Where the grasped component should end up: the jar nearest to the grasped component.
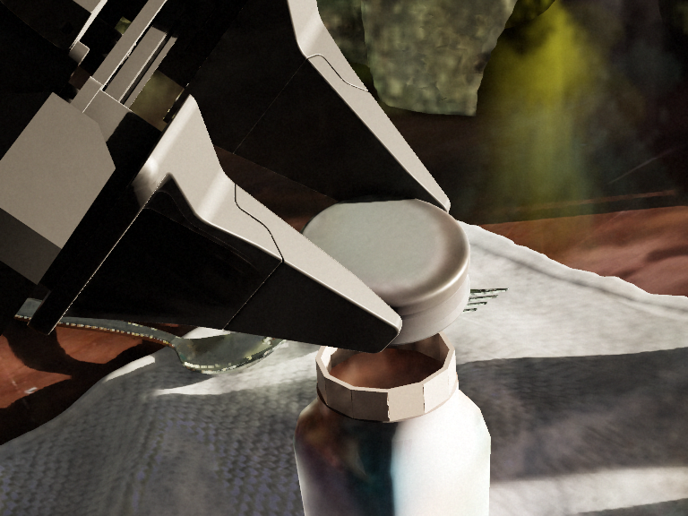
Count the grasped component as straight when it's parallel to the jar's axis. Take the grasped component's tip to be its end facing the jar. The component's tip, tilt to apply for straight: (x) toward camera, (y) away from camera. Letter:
x
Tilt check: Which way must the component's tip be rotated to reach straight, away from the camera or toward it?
The tip must be rotated 11° toward the camera.
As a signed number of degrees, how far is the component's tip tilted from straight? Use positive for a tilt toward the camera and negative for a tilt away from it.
-11°
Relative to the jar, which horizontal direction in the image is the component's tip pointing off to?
Left
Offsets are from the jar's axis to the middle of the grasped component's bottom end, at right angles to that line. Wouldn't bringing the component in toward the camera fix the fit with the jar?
No
